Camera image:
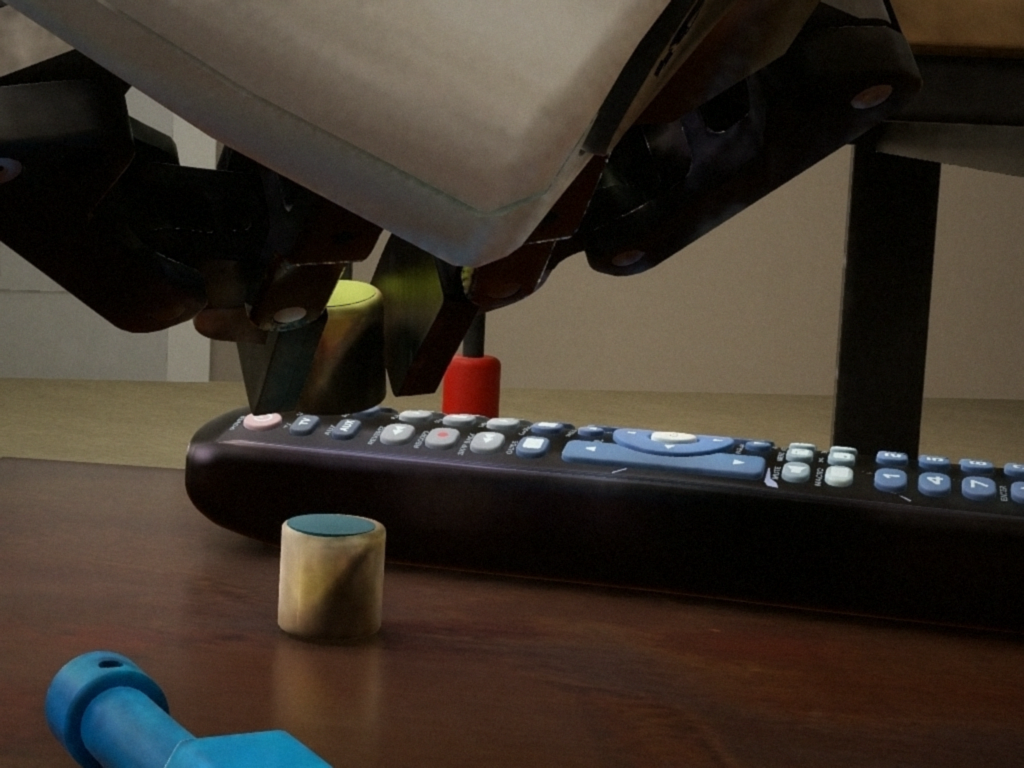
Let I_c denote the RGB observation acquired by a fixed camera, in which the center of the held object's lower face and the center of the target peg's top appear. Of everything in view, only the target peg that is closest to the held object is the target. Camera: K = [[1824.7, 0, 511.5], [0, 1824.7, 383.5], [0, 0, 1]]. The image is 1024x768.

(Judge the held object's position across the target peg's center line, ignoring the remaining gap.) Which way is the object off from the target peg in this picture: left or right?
left
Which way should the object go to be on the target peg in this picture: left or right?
right
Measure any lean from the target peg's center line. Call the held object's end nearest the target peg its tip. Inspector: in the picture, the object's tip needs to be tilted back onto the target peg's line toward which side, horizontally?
Left
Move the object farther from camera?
No
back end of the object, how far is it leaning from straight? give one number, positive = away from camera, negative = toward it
-11°
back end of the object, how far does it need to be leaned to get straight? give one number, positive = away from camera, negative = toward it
+11°
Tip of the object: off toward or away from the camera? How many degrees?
Away, 11°
